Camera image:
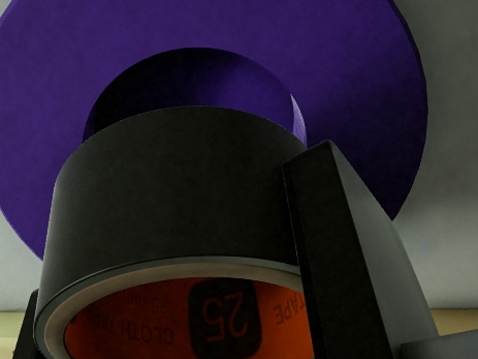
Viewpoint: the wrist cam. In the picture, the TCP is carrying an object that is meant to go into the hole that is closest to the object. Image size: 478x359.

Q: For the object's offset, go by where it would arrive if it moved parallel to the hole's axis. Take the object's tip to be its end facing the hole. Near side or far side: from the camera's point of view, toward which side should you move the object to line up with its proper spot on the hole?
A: Far side
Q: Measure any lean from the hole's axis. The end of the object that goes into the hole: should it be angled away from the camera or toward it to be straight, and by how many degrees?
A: Away from the camera, 19°
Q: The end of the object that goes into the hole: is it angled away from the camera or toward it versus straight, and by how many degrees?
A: Toward the camera, 19°
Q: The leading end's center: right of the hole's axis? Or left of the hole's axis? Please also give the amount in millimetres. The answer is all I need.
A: 1 mm left
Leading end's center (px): (184, 206)
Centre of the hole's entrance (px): (191, 159)
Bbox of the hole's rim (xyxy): [82, 47, 306, 248]
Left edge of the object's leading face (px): (53, 209)
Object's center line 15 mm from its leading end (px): (189, 281)
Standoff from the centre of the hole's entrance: 20 mm
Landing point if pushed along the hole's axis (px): (186, 156)
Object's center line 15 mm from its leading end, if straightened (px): (182, 259)
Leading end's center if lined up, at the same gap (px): (190, 209)
